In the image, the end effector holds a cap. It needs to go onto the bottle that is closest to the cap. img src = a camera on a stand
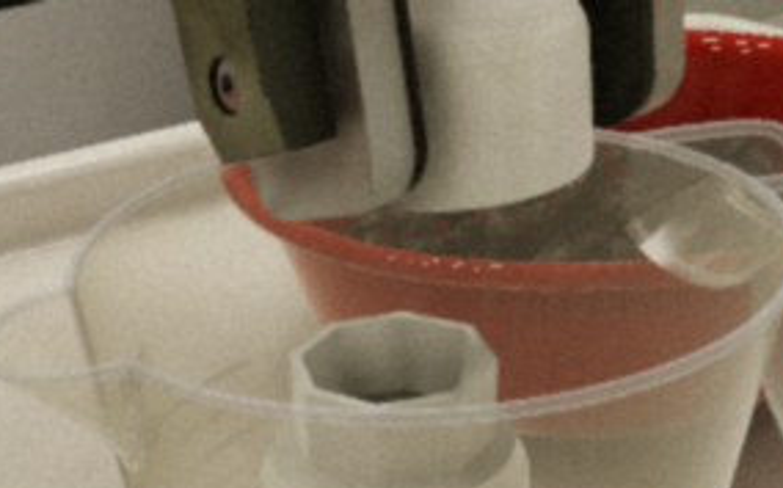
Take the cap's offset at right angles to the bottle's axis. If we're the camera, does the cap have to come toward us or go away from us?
away from us
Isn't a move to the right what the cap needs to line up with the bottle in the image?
No
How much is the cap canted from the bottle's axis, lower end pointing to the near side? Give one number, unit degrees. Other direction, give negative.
0
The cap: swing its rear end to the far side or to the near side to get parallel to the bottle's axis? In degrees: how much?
0°
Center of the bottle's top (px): [390, 357]
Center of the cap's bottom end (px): [439, 158]
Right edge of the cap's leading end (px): [592, 148]
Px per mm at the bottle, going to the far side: 3.7
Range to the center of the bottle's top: 14.6 cm
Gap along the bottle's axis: 26 mm
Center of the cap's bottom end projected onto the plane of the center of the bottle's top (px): [436, 370]
